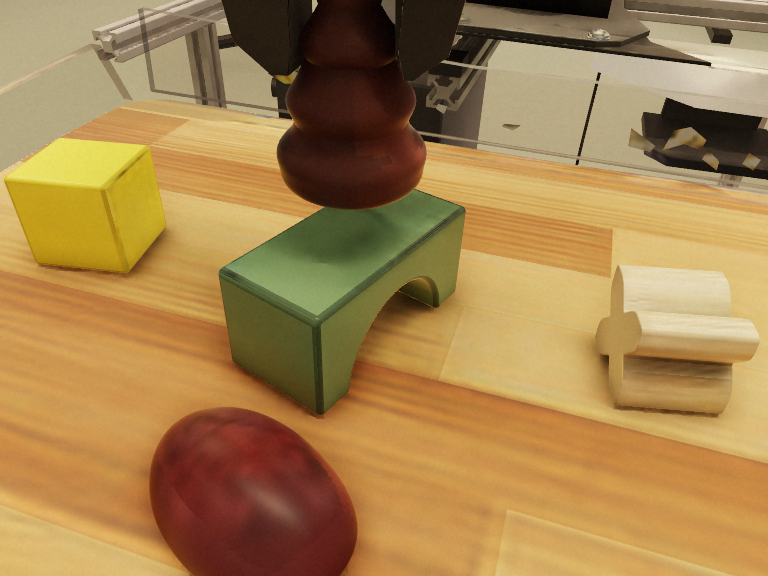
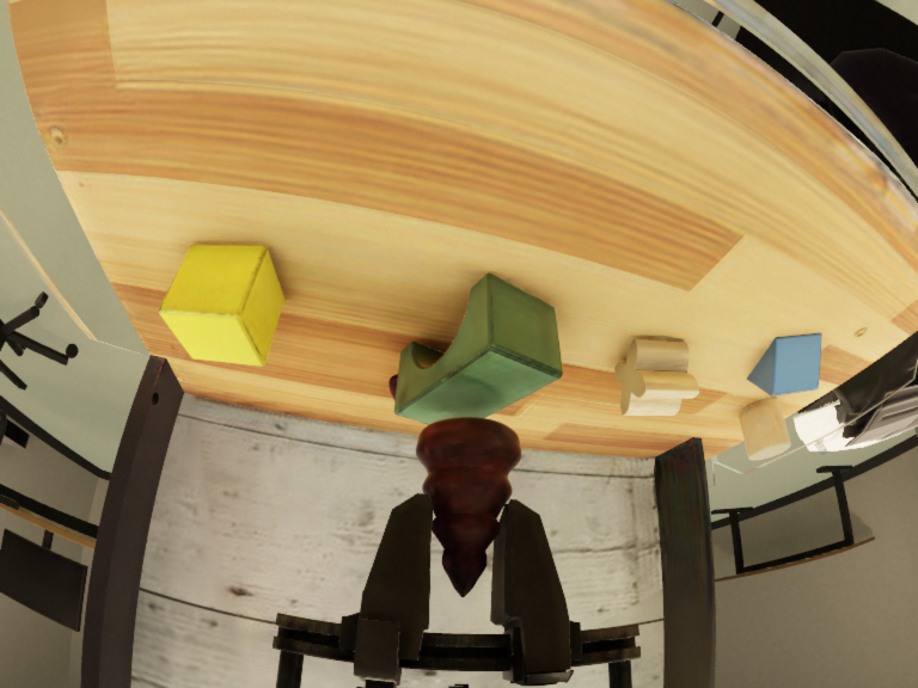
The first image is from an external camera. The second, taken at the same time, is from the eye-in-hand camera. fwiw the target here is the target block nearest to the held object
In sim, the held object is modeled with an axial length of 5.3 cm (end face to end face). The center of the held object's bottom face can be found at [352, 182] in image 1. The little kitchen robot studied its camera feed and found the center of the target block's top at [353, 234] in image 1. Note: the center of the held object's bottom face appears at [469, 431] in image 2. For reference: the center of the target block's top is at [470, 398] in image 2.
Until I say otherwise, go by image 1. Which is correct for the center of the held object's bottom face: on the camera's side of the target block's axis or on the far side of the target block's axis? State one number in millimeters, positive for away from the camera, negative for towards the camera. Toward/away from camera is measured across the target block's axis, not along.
2.2

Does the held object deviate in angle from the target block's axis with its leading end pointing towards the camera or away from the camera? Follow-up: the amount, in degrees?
away, 0.4°

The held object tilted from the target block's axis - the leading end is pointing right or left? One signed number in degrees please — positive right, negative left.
0.6

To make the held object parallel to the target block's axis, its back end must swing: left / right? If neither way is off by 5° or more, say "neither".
neither
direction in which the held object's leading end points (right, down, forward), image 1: [-0.02, 0.79, 0.61]
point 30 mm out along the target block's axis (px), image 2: [468, 484]
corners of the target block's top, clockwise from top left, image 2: [392, 415], [490, 346], [565, 377], [457, 433]
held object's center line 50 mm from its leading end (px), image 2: [463, 588]
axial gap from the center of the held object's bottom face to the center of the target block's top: 12.9 mm
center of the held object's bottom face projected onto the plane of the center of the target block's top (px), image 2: [470, 396]
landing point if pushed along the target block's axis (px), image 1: [352, 229]
